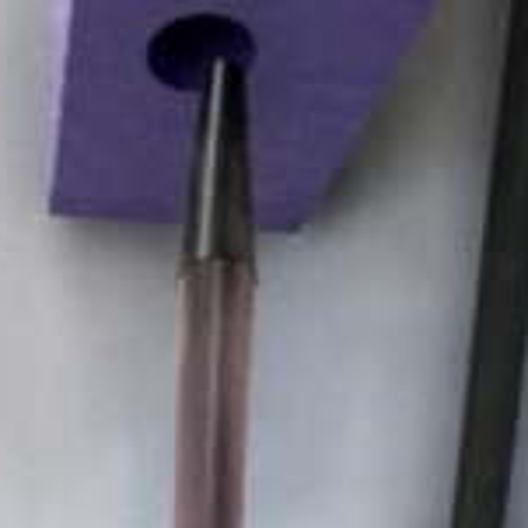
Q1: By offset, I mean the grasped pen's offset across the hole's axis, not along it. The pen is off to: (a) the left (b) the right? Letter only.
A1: b
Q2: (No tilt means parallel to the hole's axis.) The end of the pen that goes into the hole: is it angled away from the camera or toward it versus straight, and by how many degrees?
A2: Away from the camera, 9°
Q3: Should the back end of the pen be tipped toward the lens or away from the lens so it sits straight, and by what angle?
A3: Away from the lens, 9°
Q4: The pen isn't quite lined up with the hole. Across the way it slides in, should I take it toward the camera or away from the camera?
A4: away
